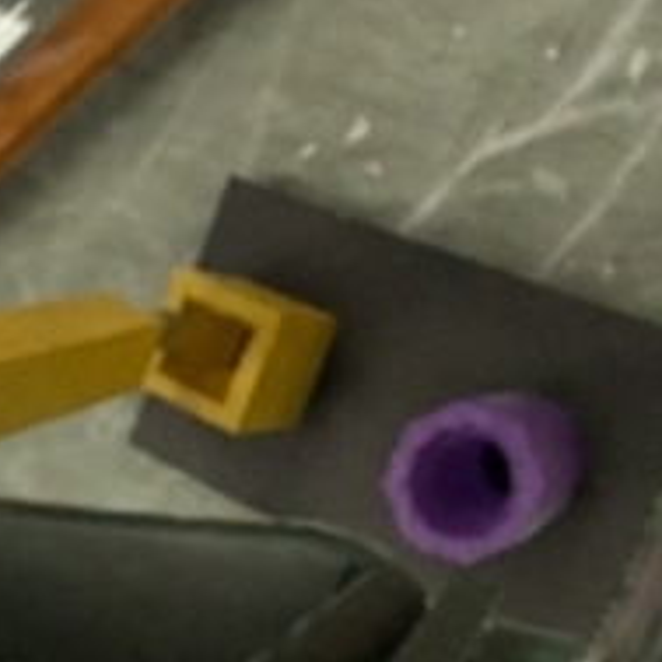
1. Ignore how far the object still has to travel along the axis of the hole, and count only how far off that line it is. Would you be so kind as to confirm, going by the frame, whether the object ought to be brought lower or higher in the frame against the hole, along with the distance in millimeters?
Lower, 4 mm
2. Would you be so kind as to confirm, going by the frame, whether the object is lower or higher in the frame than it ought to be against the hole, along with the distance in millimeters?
Higher, 4 mm
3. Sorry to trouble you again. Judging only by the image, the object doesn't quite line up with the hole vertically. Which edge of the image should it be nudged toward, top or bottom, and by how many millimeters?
Bottom, 4 mm
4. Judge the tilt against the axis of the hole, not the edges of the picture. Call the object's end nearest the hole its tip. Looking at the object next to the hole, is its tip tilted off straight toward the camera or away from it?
Its tip is tilted off away from the camera.
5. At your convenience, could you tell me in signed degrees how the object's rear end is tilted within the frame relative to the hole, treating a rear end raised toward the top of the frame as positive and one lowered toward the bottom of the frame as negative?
-9.2°
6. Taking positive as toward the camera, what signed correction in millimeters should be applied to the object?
+6 mm
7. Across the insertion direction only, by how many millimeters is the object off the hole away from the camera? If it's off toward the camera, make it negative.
+6 mm
